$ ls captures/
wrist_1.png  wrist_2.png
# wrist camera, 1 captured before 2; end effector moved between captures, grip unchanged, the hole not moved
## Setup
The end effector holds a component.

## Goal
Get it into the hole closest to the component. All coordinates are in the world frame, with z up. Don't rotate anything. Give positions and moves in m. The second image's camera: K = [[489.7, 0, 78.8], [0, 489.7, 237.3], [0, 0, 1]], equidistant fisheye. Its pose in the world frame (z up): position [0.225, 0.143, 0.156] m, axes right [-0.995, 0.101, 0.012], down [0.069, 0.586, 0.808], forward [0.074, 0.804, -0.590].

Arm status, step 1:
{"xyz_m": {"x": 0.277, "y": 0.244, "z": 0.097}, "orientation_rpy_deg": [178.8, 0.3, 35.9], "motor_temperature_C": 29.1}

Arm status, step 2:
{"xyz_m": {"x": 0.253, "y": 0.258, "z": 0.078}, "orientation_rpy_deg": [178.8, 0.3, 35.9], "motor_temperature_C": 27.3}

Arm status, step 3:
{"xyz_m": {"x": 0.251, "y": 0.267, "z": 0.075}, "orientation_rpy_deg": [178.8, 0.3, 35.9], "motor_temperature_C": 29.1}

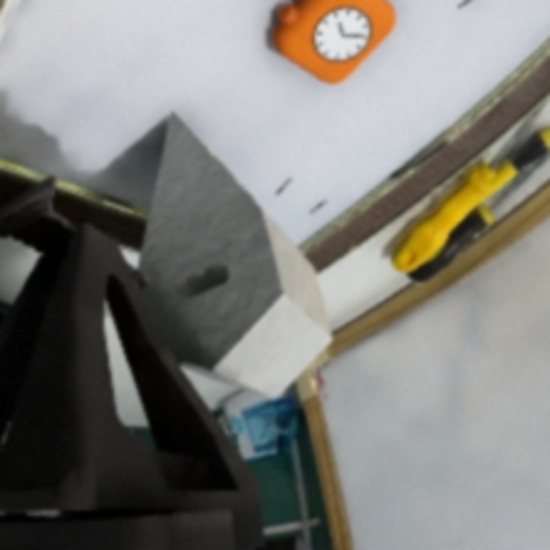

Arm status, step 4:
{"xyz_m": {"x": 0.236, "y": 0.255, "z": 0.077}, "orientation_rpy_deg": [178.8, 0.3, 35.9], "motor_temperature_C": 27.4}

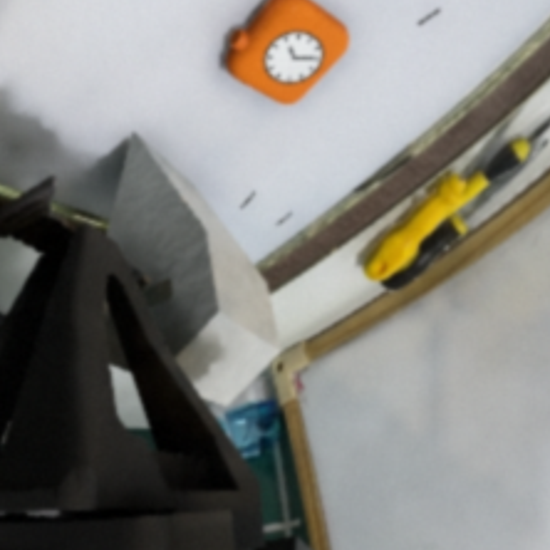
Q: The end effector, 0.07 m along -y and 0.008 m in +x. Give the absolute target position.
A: {"x": 0.244, "y": 0.185, "z": 0.077}
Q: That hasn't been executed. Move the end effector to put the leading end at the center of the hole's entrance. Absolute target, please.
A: {"x": 0.232, "y": 0.256, "z": 0.079}
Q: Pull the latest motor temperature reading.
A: 27.4 C
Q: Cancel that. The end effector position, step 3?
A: {"x": 0.251, "y": 0.267, "z": 0.075}
